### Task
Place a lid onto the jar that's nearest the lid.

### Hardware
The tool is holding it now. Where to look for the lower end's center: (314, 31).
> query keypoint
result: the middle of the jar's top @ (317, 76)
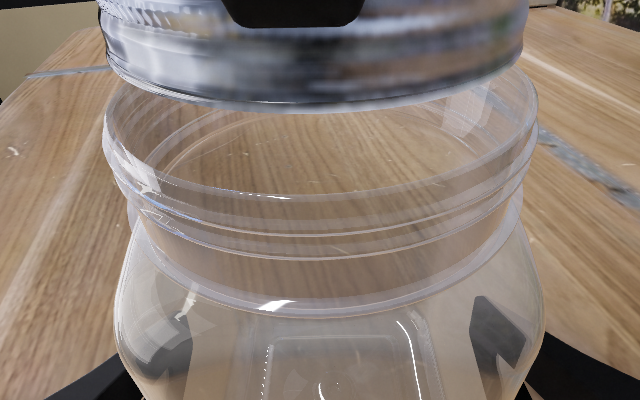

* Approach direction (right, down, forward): [0.05, 0.79, 0.61]
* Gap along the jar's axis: 3.6 mm
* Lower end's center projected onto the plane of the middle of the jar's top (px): (315, 47)
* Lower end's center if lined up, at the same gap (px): (316, 57)

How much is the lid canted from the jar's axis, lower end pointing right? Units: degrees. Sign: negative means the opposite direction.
-2

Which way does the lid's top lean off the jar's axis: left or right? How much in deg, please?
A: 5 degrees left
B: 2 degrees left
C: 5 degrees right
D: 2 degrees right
D

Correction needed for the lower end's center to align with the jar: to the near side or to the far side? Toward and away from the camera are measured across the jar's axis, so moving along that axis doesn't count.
Near side

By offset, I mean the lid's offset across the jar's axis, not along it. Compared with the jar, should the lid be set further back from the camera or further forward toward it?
Further forward
